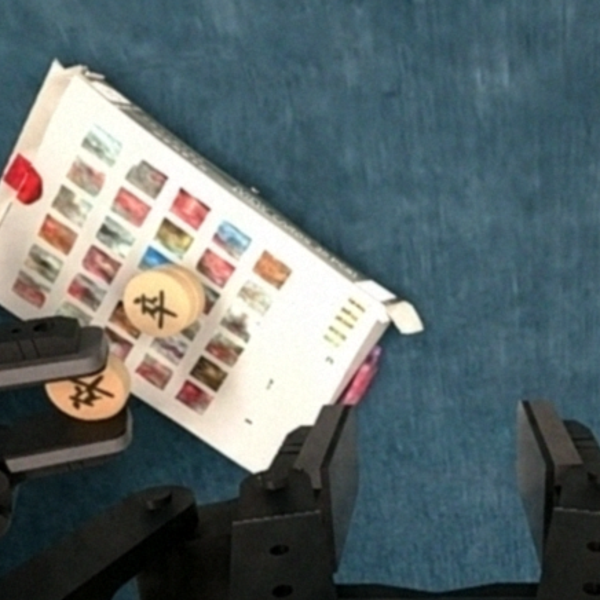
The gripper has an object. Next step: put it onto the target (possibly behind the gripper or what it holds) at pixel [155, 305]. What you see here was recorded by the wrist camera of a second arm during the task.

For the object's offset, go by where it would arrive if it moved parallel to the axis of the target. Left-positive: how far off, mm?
11.7 mm
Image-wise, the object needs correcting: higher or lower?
Higher
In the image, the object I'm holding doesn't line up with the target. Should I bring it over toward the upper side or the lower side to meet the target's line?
upper
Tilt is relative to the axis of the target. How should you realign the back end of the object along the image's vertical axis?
Tilt it up
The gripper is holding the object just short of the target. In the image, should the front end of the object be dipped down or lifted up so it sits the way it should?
down
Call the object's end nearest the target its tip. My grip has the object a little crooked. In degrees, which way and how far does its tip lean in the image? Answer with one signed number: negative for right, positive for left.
7.3°
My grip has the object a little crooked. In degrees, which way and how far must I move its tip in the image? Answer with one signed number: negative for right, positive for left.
-7.3°
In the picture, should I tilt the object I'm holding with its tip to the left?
No
